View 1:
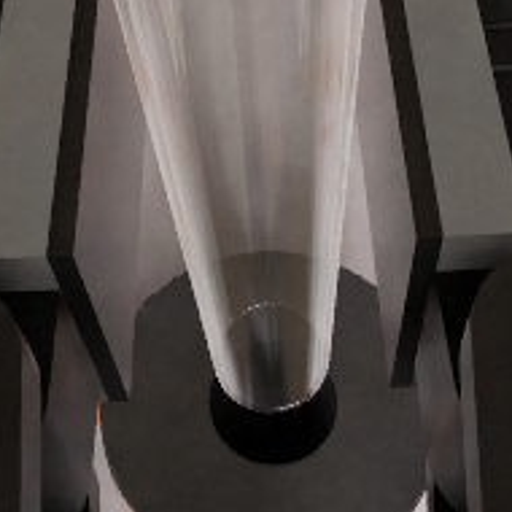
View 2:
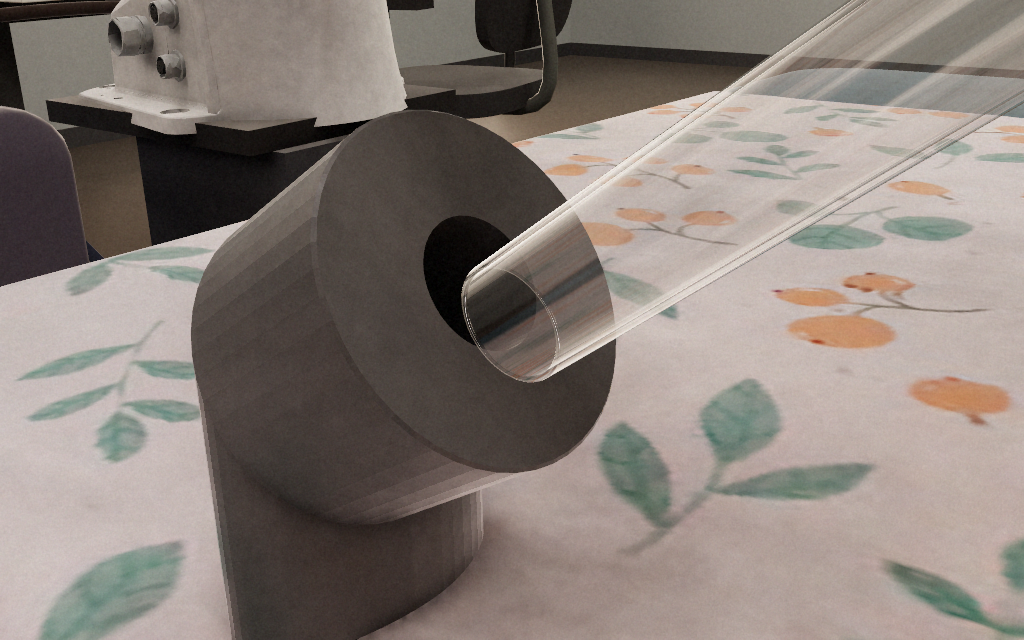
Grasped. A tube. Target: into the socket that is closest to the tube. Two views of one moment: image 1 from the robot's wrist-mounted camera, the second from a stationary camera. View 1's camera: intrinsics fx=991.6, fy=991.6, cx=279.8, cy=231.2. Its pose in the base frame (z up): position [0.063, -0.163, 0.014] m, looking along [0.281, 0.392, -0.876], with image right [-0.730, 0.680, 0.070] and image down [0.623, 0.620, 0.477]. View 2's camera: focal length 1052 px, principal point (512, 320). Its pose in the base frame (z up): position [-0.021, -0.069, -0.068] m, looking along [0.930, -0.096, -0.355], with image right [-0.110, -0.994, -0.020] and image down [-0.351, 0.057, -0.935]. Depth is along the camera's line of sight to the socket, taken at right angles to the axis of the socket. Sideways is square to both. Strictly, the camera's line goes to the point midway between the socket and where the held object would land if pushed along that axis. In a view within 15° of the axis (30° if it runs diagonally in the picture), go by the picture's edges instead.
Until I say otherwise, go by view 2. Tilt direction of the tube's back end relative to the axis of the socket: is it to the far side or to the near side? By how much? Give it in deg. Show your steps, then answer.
Leading end at (511, 322)
50 mm back along its center line: (787, 143)
If it were straight, that would be at (789, 179)
The difference has a component of 17.8 px to the far side
At about 3.97 px/mm, that's 17.8 / 3.97 = 4.5 mm
Its back end leans asin(4.5 / 50) = 5° that way, so its leading end points to the near side
So: 5° to the far side
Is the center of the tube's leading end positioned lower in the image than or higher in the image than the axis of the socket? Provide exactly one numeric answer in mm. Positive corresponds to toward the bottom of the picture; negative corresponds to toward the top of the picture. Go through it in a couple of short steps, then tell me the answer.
Leading end at (511, 322), socket at (482, 282)
Gap along the axis ≈ 1.6 mm
Pushed straight in, it lands at (504, 325)
Its miss has a component of 49.1 px toward the bottom of the picture
Scale that way ≈ 6.69 px/mm
Offset = 49.1 / 6.69 = 7.3 mm
So: 7.3
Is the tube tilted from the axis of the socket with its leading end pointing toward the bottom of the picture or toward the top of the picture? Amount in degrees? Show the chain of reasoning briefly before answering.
Leading end at (511, 322)
50 mm back along its center line: (787, 143)
If it were straight, that would be at (789, 179)
The difference has a component of 31.5 px toward the top of the picture
At about 8.51 px/mm, that's 31.5 / 8.51 = 3.7 mm
Its back end leans asin(3.7 / 50) = 4° that way, so its leading end points toward the bottom of the picture
So: 4° down
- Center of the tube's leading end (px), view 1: (271, 356)
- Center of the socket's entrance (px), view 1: (273, 401)
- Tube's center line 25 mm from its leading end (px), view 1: (267, 307)
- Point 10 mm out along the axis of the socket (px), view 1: (277, 380)
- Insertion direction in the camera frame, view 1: [-0.07, 0.48, 0.88]
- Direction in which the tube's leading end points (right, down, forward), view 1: [0.02, 0.41, 0.91]
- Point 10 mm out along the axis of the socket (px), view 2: (525, 257)
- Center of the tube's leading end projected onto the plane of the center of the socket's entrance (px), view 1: (270, 360)
